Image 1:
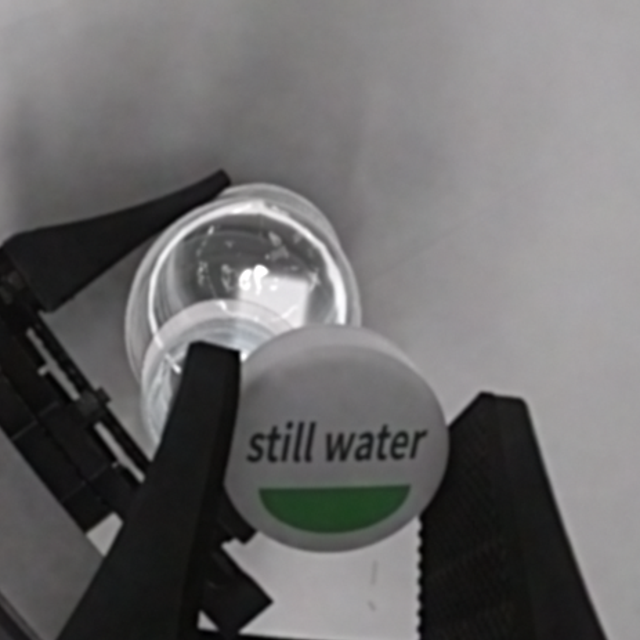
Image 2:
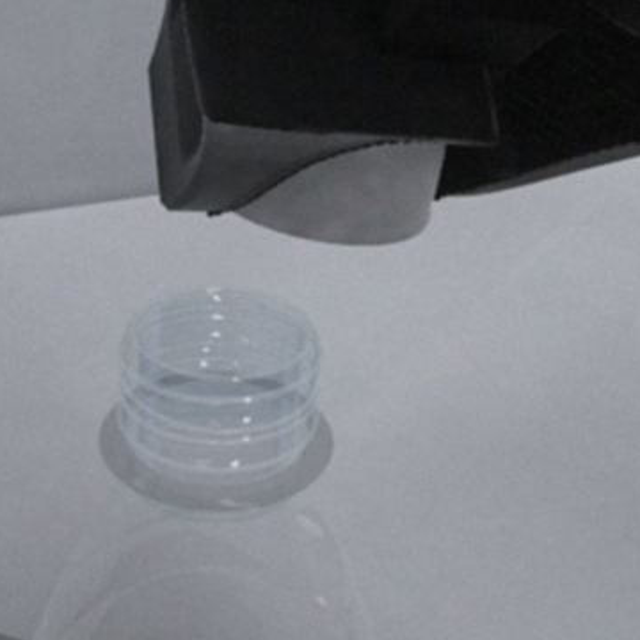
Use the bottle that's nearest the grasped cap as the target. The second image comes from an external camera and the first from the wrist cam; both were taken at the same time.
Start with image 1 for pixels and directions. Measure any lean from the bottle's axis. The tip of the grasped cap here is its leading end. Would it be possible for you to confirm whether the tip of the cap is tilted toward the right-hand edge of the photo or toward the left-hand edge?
It is tilted toward the left-hand edge.

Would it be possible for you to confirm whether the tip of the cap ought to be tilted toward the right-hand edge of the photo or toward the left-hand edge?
It ought to be tilted toward the right-hand edge.

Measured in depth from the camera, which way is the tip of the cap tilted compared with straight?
Toward the camera

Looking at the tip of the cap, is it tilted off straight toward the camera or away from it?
Toward

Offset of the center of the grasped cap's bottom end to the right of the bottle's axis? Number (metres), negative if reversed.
0.0162

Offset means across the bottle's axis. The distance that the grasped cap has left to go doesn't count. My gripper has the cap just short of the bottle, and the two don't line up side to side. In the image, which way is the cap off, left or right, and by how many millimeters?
Right, 16.2 mm

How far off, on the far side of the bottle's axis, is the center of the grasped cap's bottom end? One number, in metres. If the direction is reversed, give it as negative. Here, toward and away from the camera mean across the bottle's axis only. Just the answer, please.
-0.0045

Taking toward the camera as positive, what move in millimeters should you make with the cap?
-4.5 mm

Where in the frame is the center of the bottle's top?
[219, 413]

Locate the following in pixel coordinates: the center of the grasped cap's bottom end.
[324, 425]

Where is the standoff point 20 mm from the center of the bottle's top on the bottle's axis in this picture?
[207, 457]

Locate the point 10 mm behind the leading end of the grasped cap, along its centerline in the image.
[335, 451]

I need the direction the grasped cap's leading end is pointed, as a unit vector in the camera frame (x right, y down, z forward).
[-0.13, -0.02, 0.99]

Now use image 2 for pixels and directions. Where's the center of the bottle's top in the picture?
[222, 327]

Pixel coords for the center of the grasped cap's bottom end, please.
[317, 194]

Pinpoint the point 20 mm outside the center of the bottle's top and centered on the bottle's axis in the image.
[228, 188]

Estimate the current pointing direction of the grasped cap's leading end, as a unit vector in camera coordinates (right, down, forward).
[-0.20, 0.88, 0.43]

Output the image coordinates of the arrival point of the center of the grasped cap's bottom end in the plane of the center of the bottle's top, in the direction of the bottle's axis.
[309, 289]

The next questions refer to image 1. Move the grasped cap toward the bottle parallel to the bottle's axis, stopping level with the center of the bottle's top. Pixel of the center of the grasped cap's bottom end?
[321, 396]

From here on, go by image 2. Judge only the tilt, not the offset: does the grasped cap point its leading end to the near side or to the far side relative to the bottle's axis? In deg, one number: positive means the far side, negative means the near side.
-1
